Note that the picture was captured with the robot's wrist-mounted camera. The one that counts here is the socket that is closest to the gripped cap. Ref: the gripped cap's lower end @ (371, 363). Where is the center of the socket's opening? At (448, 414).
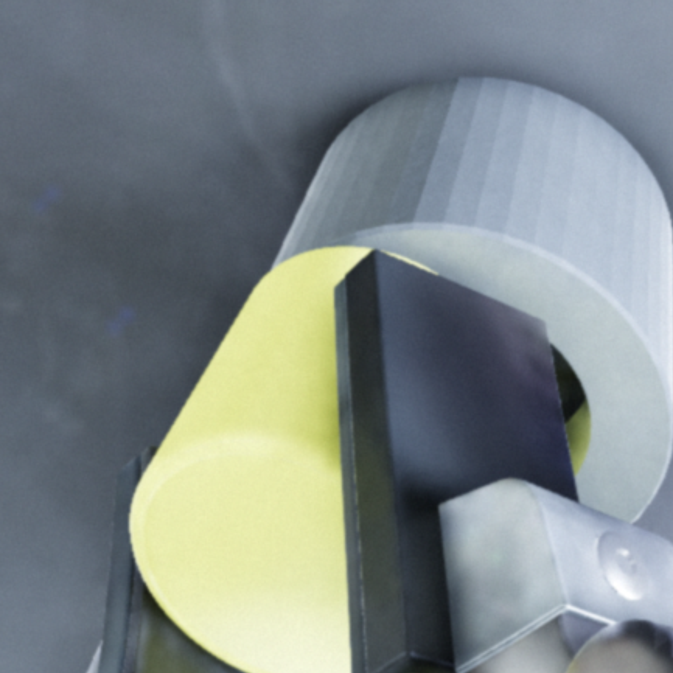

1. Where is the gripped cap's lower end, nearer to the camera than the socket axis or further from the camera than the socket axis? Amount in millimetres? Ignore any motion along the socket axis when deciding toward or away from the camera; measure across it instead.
Nearer, 5.1 mm

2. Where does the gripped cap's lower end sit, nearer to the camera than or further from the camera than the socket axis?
Nearer

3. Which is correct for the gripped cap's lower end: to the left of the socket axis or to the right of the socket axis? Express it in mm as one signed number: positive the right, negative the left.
-9.6

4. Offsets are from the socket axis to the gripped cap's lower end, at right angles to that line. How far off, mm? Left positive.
9.6 mm

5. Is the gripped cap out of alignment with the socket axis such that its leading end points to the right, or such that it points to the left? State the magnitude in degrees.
Right, 4°

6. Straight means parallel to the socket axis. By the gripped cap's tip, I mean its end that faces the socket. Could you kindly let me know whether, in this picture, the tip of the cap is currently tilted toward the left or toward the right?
The tip is tilted toward the right.
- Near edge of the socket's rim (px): (480, 303)
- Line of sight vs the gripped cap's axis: 43°
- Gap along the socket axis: 1.4 mm
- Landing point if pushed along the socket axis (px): (373, 355)
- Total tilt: 4°
